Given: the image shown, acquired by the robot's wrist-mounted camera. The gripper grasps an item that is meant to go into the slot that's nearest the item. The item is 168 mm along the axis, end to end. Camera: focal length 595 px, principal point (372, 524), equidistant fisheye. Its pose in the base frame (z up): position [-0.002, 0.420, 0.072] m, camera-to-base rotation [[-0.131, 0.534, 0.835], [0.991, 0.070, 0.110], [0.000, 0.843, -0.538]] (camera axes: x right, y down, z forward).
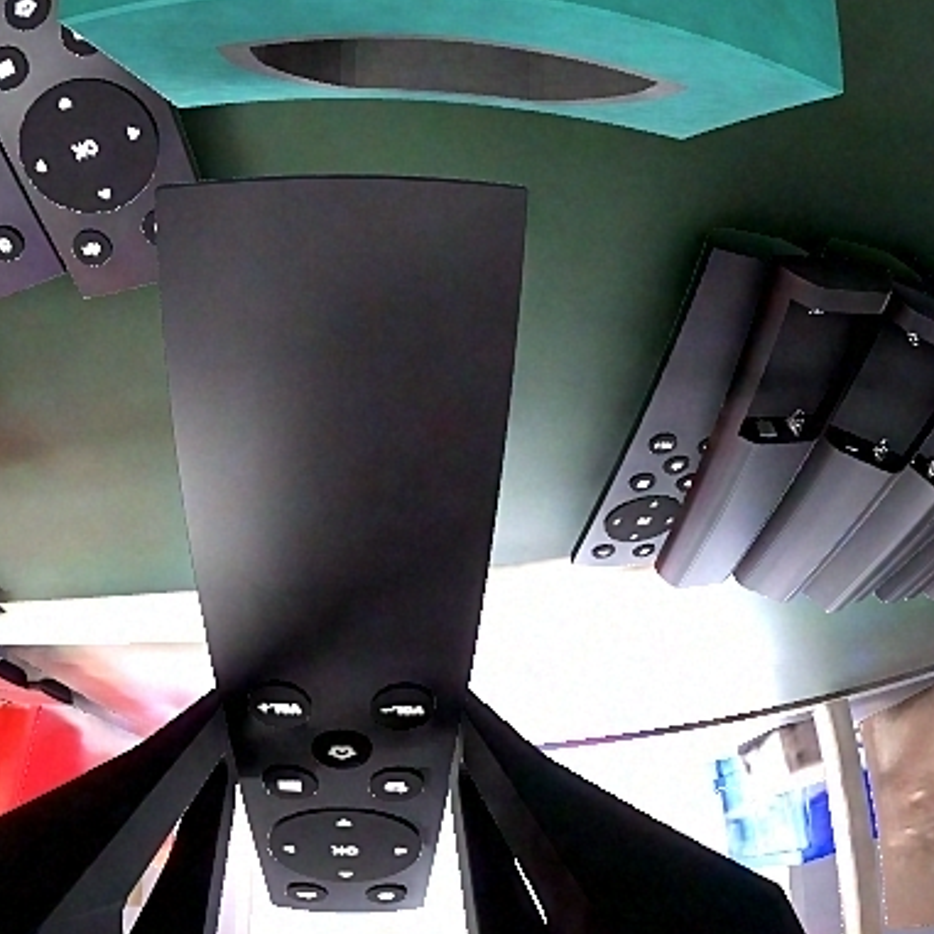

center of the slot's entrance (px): (453, 69)
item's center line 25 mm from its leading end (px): (340, 371)
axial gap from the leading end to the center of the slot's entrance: 14.7 mm
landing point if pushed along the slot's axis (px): (344, 67)
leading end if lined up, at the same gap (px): (451, 180)
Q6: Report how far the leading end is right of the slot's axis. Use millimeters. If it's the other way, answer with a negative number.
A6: -13.1
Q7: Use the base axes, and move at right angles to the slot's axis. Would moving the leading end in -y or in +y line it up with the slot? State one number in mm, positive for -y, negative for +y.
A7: -12.9
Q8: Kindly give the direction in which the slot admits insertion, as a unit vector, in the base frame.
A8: [-0.84, -0.09, -0.54]
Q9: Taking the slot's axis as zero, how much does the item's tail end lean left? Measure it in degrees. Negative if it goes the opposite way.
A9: 0
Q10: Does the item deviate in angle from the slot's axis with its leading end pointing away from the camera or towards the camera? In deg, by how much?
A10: 5 deg towards
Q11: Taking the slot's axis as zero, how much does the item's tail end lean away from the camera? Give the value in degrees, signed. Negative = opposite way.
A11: 5
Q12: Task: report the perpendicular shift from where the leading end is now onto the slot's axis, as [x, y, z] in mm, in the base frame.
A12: [-1.9, 12.9, 0.8]
